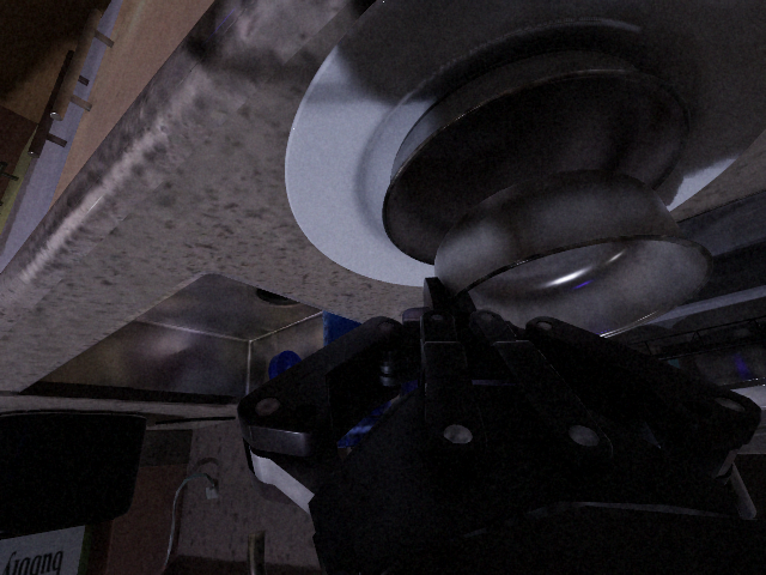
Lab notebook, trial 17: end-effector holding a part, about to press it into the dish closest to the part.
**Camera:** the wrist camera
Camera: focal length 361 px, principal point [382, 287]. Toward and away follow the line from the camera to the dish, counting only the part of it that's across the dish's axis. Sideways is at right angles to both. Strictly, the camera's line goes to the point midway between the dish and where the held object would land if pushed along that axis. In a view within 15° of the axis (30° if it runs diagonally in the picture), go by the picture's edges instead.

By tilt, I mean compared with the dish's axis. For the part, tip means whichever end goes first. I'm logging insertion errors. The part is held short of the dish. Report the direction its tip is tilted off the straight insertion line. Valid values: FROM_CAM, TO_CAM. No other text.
FROM_CAM
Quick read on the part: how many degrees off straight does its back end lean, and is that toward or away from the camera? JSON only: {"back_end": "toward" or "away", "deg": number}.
{"back_end": "toward", "deg": 5}
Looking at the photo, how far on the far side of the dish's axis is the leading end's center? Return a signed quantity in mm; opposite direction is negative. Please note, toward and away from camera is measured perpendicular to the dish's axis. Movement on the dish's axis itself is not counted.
16.6
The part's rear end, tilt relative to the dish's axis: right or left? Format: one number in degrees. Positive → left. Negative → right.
-1
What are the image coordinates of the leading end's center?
[532, 238]
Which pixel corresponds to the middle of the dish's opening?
[520, 204]
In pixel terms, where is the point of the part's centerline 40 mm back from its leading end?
[557, 309]
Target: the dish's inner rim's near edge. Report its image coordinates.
[488, 106]
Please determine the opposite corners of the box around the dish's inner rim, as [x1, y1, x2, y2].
[388, 79, 681, 267]
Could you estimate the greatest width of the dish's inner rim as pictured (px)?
307 px
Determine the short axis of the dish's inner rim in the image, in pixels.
158 px
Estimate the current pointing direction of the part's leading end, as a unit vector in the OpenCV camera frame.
[-0.07, -0.87, 0.50]
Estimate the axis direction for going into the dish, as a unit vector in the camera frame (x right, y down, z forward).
[-0.10, -0.90, 0.42]
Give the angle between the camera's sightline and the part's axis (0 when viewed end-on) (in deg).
58 deg
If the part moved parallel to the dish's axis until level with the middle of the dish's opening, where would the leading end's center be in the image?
[526, 220]
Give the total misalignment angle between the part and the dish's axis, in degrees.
5 deg
